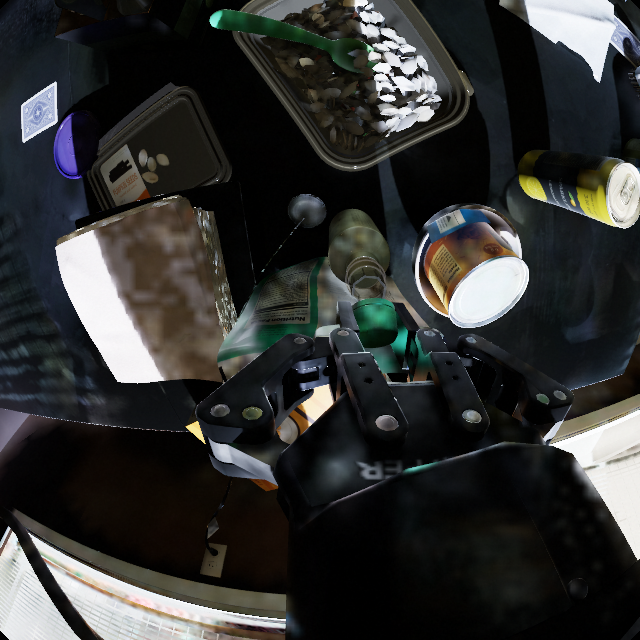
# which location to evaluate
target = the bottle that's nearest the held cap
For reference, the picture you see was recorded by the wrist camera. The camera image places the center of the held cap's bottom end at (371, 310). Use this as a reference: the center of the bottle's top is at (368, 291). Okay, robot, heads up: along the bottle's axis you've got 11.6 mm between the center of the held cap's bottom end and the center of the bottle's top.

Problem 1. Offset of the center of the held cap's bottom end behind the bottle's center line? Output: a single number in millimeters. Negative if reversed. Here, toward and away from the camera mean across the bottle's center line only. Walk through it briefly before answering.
Leading end at (371, 310), bottle at (368, 291)
Gap along the axis ≈ 11.6 mm
Pushed straight on, it lands at (369, 300)
Its miss has a component of 8.9 px away from the viewer
Scale that way ≈ 1.57 px/mm
Offset = 8.9 / 1.57 = 5.7 mm
So: 5.7
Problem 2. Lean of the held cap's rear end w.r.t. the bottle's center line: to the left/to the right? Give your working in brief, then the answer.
Leading end at (371, 310)
10 mm back along its center line: (373, 326)
If it were straight, that would be at (374, 319)
The difference has a component of 2.3 px to the left
At about 1.91 px/mm, that's 2.3 / 1.91 = 1.2 mm
Its rear end leans asin(1.2 / 10) = 7° that way, so its leading end points to the right
So: Left
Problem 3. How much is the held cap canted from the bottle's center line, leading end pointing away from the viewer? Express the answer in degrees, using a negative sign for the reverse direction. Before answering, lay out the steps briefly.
Leading end at (371, 310)
10 mm back along its center line: (373, 326)
If it were straight, that would be at (374, 319)
The difference has a component of 8.5 px away from the viewer
At about 1.65 px/mm, that's 8.5 / 1.65 = 5.2 mm
Its rear end leans asin(5.2 / 10) = 31° that way, so its leading end points toward the viewer
So: -31
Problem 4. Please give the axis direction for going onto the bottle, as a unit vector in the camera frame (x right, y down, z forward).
[0.04, -0.49, 0.87]
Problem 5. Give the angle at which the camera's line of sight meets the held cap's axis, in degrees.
60
